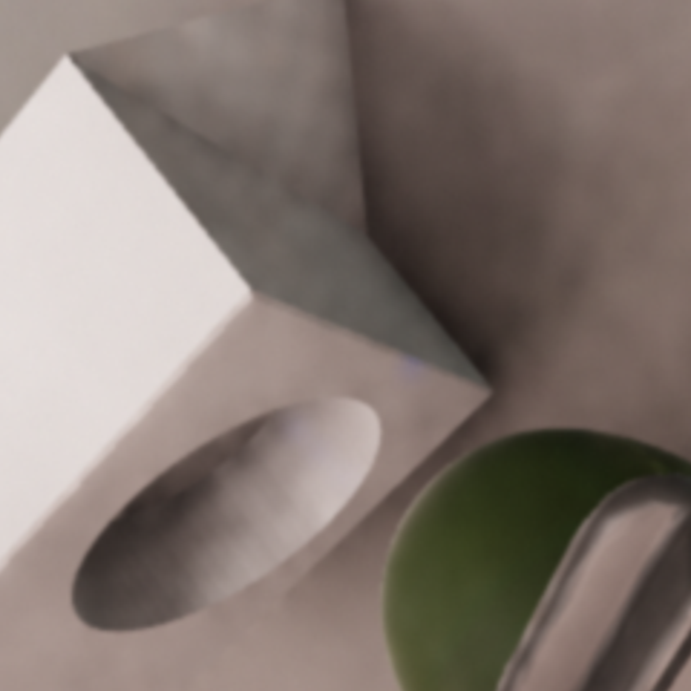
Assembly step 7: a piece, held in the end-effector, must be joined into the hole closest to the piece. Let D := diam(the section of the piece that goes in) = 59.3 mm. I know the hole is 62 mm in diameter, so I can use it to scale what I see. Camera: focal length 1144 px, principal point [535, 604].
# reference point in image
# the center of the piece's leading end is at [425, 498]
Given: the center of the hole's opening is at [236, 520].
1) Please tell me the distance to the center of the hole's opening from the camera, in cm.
20.9 cm

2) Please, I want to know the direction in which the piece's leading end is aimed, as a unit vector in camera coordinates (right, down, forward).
[-0.77, -0.62, 0.15]

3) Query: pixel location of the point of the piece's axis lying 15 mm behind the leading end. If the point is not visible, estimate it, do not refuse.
[493, 553]

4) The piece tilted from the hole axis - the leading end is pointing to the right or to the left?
left

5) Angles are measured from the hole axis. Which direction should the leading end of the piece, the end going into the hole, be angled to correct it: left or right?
right

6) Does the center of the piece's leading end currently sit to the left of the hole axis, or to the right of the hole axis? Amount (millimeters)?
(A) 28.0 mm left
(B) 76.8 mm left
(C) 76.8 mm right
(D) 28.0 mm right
D

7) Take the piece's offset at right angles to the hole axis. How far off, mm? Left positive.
-28.0 mm

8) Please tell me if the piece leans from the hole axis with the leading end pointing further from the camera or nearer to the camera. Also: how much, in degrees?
nearer, 1 degree

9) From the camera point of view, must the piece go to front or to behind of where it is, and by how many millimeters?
To behind, 10.6 mm

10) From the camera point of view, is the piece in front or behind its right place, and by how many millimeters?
In front, 10.6 mm

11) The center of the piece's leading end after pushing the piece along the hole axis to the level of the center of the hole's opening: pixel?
[352, 404]

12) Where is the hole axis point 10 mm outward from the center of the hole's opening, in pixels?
[268, 563]

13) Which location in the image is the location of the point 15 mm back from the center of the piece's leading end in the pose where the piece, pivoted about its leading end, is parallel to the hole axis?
[479, 566]

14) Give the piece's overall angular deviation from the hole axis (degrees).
13 degrees

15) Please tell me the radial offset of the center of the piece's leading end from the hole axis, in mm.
29.9 mm
